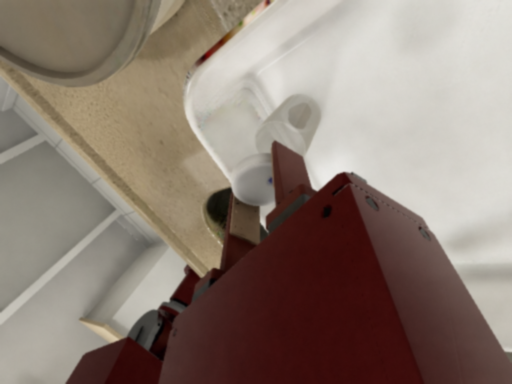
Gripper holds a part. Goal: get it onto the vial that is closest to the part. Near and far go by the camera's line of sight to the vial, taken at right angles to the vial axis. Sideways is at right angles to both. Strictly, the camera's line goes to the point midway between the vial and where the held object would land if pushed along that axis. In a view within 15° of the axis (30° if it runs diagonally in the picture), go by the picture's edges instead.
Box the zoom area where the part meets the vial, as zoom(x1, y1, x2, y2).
zoom(200, 80, 360, 240)
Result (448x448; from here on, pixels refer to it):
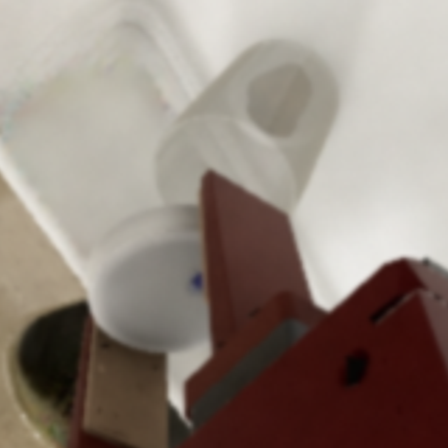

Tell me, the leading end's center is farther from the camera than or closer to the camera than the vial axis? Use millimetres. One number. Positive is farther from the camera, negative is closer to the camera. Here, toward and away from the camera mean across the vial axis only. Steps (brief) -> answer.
Leading end at (173, 271), vial at (221, 186)
Gap along the axis ≈ 22.4 mm
Pushed straight on, it lands at (205, 223)
Its miss has a component of 39.8 px farther from the camera
Scale that way ≈ 2.99 px/mm
Offset = 39.8 / 2.99 = 13.3 mm
Final answer: 13.3
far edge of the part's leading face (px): (142, 327)
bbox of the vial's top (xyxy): [151, 114, 296, 249]
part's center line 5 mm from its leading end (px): (175, 285)
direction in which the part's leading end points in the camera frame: [-0.08, -0.73, 0.68]
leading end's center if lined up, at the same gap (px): (189, 234)
